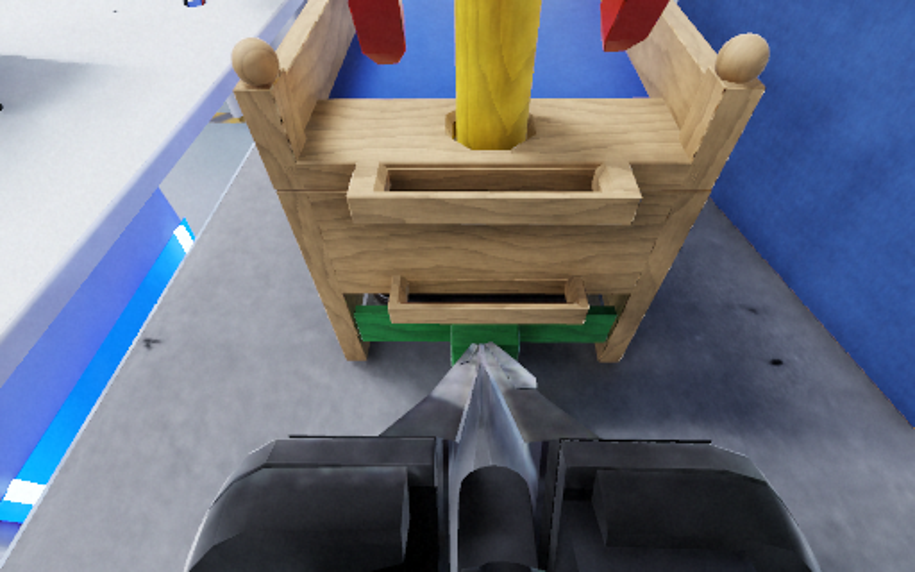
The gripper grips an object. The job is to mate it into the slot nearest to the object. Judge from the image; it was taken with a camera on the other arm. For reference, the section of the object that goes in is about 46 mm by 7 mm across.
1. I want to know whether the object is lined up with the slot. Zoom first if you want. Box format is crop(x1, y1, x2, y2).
crop(240, 0, 640, 400)
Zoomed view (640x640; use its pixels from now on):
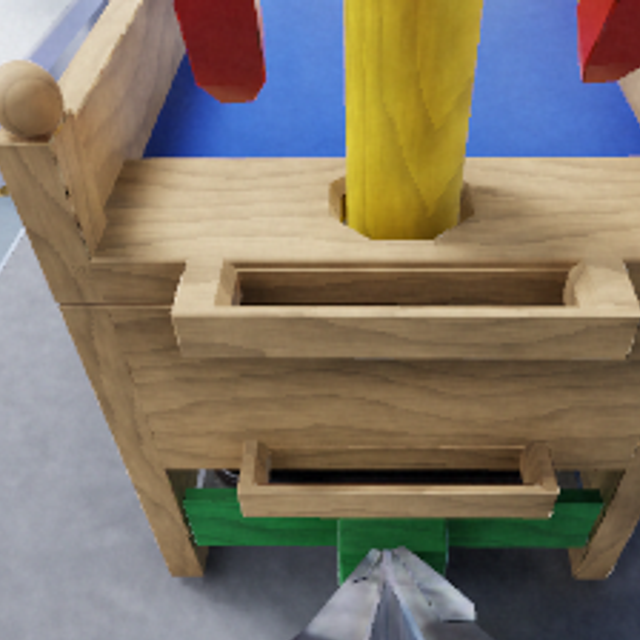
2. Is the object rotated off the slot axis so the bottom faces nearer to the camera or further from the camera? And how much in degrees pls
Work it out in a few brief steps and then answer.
If it were straight, the object would be seen about 68° from end-on
It's seen about 38° from end-on
Its rear end leans 68 - 38 = 30° nearer to the camera, so its bottom points further from the camera
Final answer: 30 degrees further
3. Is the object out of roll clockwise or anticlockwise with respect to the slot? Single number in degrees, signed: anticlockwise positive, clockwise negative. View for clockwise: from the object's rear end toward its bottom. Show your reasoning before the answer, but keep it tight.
Across its bottom, its midline runs from (214, 89) to (618, 66)
Matched to the slot, that would run from (215, 73) to (619, 82)
So it's rolled about 5° anticlockwise
Final answer: 5
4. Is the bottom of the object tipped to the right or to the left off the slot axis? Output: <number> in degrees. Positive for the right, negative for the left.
-4
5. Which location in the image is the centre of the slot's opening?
(403, 281)
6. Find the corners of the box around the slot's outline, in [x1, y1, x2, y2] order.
[220, 258, 592, 305]
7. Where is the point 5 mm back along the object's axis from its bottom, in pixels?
(423, 43)
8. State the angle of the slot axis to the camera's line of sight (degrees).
53
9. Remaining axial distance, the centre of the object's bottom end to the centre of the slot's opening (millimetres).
26.4 mm
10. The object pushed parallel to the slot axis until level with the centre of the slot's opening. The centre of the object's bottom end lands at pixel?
(406, 280)
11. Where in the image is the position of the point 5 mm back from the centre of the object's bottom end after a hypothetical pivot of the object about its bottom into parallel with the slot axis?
(421, 26)
